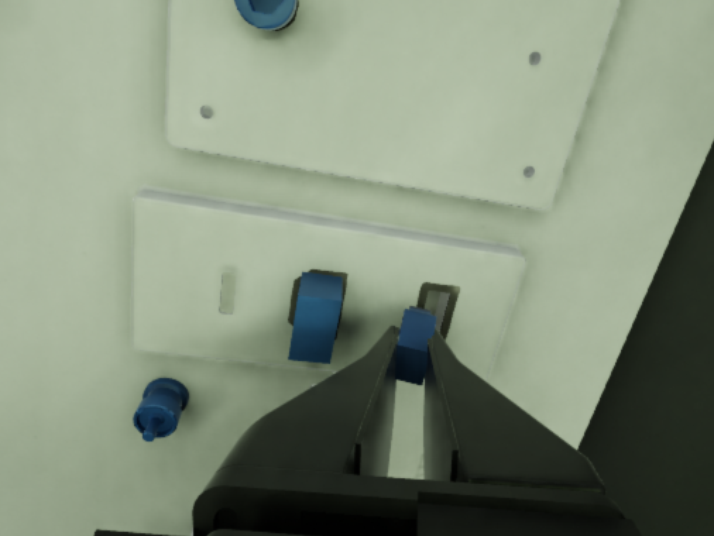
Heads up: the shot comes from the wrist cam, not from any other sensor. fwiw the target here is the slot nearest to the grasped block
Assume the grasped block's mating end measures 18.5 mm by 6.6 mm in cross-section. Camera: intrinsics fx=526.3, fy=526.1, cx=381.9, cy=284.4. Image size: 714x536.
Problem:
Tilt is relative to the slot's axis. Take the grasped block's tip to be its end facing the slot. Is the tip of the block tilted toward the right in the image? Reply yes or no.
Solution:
yes
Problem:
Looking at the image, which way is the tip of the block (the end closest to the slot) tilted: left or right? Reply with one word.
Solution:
right
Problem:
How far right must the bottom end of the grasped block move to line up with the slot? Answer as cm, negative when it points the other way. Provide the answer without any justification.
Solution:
0.75
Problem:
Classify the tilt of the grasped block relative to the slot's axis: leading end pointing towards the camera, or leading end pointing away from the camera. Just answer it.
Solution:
away
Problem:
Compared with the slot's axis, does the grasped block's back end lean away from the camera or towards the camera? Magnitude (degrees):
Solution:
towards, 15 degrees
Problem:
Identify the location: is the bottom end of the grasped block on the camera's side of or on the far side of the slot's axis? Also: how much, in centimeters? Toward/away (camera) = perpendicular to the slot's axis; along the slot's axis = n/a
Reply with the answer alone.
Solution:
far side, 0.05 cm
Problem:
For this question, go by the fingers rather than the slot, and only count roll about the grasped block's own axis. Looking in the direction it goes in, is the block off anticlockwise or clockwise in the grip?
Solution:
clockwise
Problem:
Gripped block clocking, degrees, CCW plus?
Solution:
-10°
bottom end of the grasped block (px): [413, 335]
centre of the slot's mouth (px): [432, 318]
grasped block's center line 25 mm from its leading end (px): [410, 364]
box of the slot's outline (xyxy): [414, 289, 451, 345]
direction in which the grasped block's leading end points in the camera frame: [0.09, -0.22, 0.97]
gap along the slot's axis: 0.53 cm
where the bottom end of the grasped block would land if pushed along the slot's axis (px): [411, 327]
